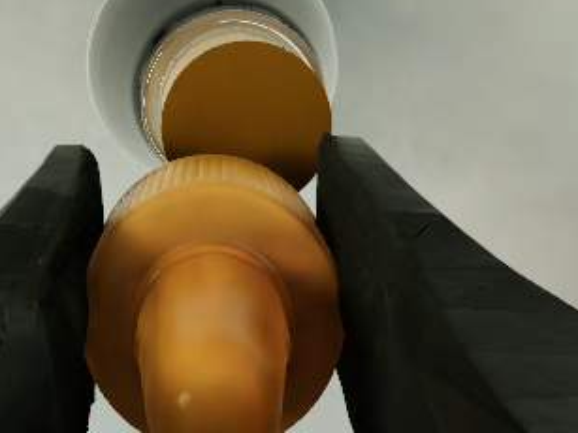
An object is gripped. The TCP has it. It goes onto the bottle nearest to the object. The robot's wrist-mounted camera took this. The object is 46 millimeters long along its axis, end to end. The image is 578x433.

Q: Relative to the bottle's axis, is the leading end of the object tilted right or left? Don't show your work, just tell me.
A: Right

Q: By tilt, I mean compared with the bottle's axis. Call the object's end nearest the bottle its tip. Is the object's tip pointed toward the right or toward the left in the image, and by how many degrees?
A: Toward the right, 2°

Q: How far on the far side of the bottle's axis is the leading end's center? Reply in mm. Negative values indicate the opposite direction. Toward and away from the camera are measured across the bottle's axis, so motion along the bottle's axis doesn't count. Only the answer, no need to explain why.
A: 13.8

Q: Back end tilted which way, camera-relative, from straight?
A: Toward the camera.

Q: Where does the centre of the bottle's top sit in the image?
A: (247, 126)

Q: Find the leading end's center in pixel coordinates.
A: (211, 271)

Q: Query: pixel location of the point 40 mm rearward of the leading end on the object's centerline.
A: (213, 397)

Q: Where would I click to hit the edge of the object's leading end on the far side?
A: (248, 385)

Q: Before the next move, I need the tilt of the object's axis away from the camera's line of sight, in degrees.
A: 15°

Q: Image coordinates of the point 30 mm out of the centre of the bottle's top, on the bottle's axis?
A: (276, 180)

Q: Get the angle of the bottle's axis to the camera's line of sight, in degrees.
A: 13°

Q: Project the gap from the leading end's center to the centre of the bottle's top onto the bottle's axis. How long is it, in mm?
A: Can't tell exactly from nearly end-on: about 9 to 23 mm. A side view would settle it.

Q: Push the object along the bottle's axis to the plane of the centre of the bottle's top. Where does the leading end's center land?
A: (204, 238)

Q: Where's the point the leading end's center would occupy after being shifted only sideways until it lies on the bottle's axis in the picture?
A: (258, 146)
